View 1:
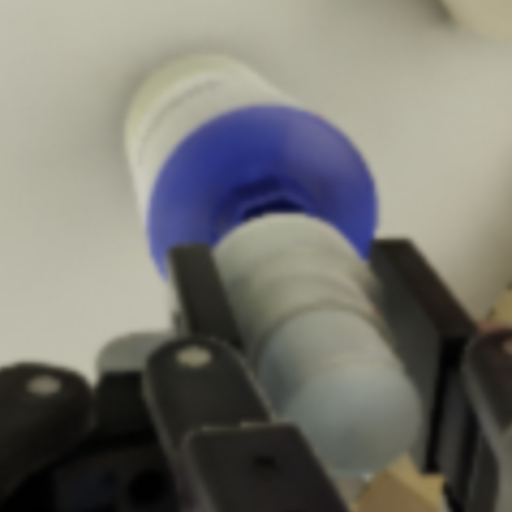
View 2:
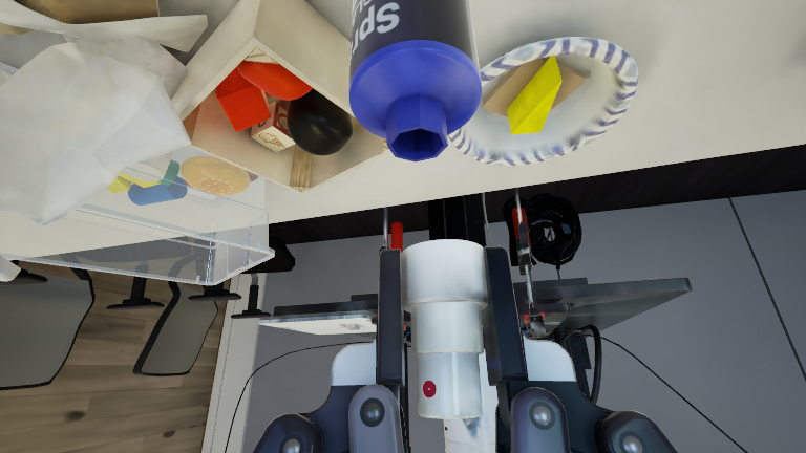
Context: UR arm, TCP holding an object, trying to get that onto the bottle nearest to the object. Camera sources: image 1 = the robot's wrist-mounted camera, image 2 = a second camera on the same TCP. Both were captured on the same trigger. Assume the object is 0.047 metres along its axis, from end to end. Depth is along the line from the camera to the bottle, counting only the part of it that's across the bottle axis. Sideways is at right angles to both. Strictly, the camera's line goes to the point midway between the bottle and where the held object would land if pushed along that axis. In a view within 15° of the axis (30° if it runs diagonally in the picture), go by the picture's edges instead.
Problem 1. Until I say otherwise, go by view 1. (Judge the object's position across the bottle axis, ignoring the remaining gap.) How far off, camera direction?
6.1 mm too close to the camera.
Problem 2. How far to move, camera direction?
6.1 mm away from the camera.
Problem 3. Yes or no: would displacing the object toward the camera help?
No
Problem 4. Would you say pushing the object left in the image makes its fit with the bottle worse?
Yes
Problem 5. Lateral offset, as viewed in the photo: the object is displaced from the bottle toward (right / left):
Left
